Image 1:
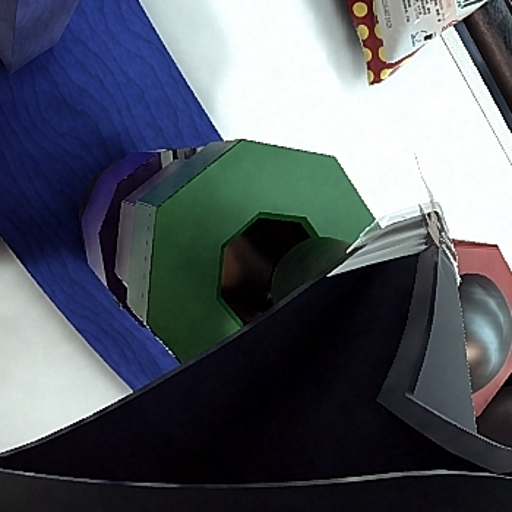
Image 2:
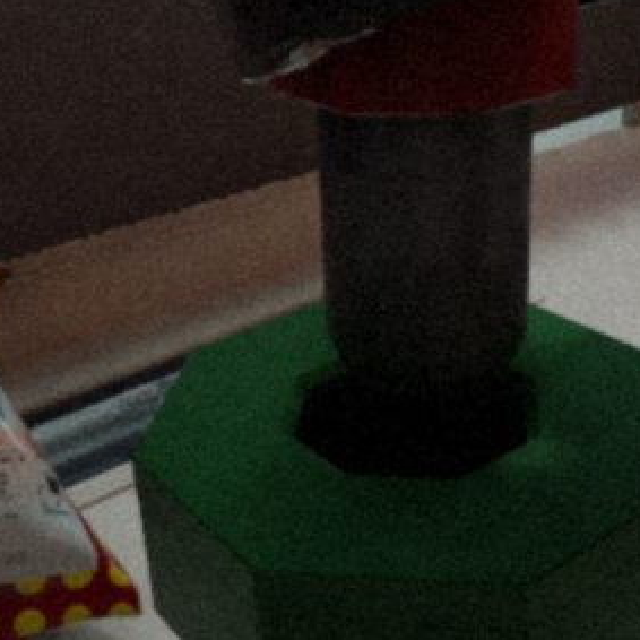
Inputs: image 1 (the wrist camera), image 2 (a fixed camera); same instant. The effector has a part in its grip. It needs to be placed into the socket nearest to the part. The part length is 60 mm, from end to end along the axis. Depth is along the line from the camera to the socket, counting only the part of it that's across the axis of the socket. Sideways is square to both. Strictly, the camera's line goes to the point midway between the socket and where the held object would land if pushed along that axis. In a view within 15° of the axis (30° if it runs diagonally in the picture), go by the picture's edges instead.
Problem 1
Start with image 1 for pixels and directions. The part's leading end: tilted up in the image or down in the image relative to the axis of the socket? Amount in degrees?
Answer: 1° up

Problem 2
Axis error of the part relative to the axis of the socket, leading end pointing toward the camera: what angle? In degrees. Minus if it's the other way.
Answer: 0

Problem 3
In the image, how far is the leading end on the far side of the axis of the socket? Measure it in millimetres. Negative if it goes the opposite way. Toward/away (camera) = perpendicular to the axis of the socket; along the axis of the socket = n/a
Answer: 8

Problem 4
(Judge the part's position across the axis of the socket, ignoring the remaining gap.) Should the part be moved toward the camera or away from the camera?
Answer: toward the camera
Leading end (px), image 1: (309, 284)
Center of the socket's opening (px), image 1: (276, 275)
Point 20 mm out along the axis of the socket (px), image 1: (319, 291)
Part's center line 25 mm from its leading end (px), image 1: (369, 306)
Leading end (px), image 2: (426, 358)
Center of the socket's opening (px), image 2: (408, 406)
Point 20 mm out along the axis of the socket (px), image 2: (404, 252)
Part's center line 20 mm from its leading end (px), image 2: (424, 210)
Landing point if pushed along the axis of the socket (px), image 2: (426, 373)
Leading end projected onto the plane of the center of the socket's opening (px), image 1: (305, 283)

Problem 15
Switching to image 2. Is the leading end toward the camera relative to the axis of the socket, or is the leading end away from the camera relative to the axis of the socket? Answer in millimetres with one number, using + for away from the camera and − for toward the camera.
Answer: 8

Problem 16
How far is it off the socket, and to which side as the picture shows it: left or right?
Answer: 2 mm to the right

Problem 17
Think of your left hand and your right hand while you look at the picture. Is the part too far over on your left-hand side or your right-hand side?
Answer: It's too far over on the right-hand side.
